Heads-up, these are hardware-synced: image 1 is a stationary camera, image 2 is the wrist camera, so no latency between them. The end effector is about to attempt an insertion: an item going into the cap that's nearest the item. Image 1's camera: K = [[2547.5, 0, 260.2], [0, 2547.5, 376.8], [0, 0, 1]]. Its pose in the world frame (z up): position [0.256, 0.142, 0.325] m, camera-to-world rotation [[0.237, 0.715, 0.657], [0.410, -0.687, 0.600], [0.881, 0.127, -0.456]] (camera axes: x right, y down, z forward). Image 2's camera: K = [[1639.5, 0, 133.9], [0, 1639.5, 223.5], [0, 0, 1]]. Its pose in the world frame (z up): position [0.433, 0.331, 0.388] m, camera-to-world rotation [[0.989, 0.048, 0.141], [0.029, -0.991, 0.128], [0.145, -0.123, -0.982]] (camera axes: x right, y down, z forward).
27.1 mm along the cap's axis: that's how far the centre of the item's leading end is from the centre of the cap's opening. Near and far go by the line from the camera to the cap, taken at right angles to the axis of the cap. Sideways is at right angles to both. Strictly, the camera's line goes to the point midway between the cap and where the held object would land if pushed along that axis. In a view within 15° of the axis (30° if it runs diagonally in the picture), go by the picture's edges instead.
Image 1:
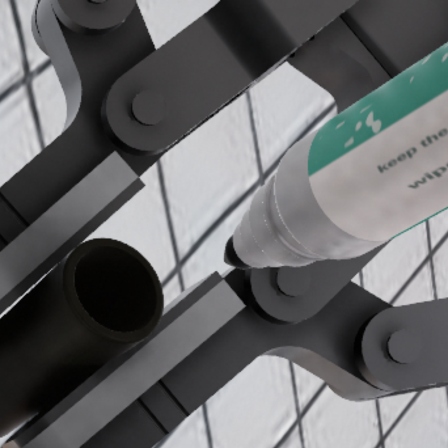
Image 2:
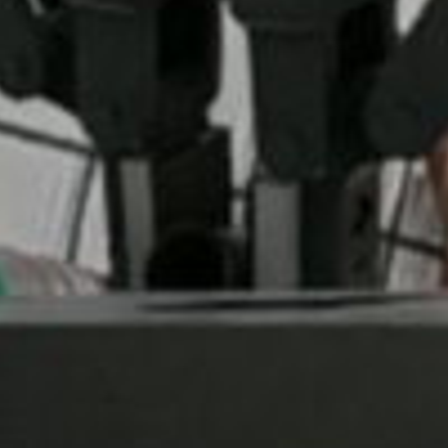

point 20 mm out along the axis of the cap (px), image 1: [187, 230]

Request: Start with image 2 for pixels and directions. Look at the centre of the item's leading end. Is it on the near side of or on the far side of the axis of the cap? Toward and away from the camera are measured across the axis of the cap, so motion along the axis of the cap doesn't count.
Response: near side

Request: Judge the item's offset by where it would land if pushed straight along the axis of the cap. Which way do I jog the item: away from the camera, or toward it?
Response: away

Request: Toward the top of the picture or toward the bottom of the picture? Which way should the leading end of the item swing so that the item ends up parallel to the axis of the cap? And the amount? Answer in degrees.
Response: 10° down

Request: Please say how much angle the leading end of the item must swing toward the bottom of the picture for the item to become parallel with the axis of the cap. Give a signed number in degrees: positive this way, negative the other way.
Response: +10
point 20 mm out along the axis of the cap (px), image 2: [115, 258]
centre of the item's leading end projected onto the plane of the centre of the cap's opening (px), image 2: [215, 306]
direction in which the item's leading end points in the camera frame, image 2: [0.51, -0.05, 0.86]
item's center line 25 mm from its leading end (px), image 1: [318, 205]
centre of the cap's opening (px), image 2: [186, 272]

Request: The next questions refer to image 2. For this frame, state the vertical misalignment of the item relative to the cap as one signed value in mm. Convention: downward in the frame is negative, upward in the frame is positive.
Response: -4 mm
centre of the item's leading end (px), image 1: [228, 259]
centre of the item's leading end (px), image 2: [119, 289]
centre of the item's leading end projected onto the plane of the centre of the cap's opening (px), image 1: [127, 337]
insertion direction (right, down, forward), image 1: [-0.52, 0.36, 0.77]
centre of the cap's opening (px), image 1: [115, 288]
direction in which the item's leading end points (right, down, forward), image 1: [-0.45, 0.23, 0.86]
